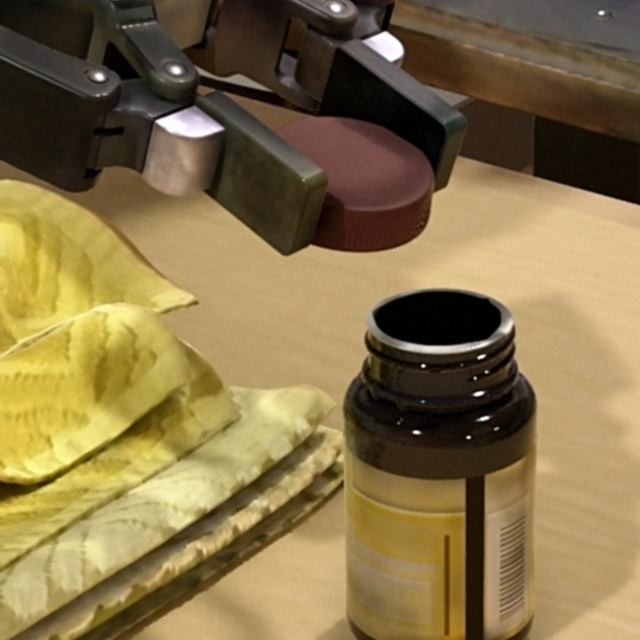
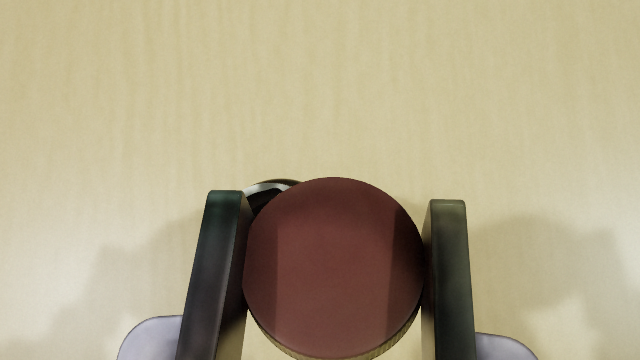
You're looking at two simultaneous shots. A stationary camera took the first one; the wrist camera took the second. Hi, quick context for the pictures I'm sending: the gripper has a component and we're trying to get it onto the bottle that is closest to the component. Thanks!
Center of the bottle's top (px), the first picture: (439,318)
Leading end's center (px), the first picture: (340,201)
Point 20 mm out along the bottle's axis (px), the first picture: (439,241)
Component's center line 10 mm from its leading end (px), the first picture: (347,165)
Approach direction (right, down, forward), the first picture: [0.02, 0.90, 0.43]
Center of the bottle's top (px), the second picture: (267,238)
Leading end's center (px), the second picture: (333,273)
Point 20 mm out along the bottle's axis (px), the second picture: (253,231)
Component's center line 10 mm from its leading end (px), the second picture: (331,261)
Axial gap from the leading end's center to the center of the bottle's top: 34.9 mm
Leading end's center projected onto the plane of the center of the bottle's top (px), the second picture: (340,275)
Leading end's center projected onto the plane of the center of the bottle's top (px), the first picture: (342,337)

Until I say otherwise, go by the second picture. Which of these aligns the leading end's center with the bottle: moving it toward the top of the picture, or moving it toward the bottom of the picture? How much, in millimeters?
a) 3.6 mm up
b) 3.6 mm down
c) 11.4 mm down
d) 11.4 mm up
d

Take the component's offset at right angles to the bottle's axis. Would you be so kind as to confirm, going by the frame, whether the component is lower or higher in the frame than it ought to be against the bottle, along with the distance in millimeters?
Lower, 11.4 mm

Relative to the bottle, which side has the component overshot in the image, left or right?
Right

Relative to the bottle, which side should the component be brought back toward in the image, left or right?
Left

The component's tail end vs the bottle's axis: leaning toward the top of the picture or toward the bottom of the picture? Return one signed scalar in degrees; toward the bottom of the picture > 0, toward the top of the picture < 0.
-14

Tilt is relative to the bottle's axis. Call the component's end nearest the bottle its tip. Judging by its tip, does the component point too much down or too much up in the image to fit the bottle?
down

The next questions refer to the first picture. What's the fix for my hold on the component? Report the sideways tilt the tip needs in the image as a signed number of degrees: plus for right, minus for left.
10°

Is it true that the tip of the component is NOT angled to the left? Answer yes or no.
no

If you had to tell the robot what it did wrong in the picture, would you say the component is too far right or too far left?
I'd say it's too far left.

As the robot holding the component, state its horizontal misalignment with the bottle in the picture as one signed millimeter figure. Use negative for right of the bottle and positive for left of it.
+23.0 mm
